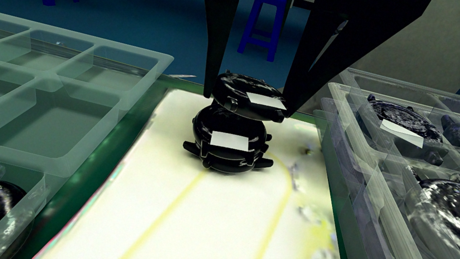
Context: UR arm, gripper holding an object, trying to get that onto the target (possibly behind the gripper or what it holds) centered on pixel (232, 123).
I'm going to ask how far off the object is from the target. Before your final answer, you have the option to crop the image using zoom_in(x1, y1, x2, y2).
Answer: zoom_in(170, 50, 310, 190)
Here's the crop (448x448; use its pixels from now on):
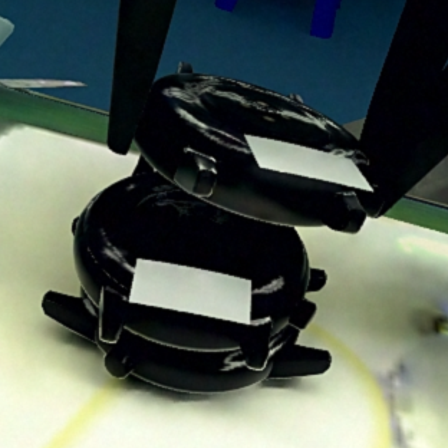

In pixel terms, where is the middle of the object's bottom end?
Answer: (243, 170)

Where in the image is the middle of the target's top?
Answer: (199, 236)

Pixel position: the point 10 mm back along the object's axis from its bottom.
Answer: (261, 121)

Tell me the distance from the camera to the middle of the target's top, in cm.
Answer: 13.8 cm

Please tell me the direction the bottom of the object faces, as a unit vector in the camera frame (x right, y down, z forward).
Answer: [-0.30, 0.83, 0.47]

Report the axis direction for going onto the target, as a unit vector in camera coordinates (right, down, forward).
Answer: [-0.19, 0.76, 0.62]

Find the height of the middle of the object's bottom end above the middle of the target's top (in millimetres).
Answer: 8.9 mm

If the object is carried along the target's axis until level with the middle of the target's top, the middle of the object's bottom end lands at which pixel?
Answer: (232, 208)

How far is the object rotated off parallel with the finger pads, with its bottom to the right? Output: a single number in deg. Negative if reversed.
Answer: 1

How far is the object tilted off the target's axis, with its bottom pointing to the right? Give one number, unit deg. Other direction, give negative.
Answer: -5

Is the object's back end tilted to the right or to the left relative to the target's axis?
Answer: Right

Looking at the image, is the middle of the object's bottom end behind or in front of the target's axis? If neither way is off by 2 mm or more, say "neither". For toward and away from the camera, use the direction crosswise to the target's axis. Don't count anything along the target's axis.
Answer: Behind

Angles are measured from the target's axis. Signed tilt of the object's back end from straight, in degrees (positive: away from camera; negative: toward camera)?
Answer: +10°

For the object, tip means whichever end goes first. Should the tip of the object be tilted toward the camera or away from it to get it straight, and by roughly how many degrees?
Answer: Away from the camera, 10°

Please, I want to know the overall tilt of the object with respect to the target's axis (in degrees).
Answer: 11°
